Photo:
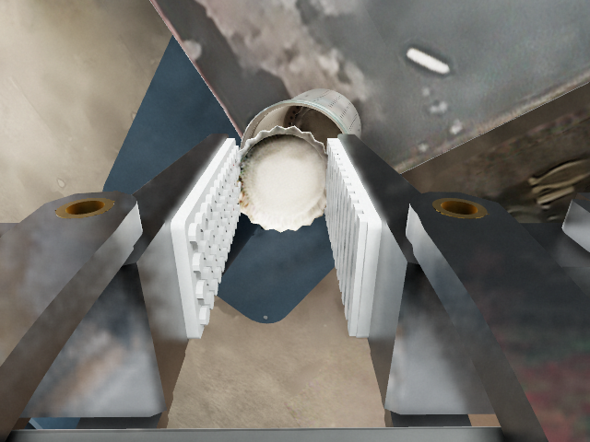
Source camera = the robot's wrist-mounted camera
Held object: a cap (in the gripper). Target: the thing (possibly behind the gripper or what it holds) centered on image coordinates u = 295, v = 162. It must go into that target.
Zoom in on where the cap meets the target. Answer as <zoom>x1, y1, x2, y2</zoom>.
<zoom>170, 60, 390, 280</zoom>
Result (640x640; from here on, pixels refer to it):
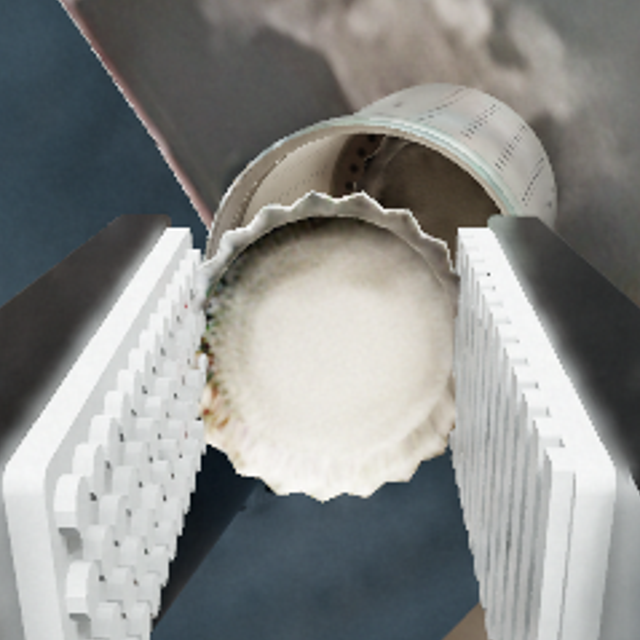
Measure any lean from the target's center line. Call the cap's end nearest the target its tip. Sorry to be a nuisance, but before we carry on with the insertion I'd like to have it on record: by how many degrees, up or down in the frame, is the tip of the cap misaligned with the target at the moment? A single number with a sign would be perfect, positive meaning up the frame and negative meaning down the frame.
-4°
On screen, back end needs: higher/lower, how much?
Lower, 4°
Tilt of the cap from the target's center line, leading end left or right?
Left
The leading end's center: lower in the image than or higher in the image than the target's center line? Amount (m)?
Higher, 0.0001 m
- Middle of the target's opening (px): (364, 298)
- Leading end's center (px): (330, 339)
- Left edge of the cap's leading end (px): (199, 338)
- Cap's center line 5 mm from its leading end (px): (329, 352)
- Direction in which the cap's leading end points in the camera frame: [-0.01, -0.35, 0.94]
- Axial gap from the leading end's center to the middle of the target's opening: 0.0154 m
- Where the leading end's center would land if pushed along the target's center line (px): (364, 297)
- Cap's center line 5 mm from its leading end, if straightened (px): (316, 356)
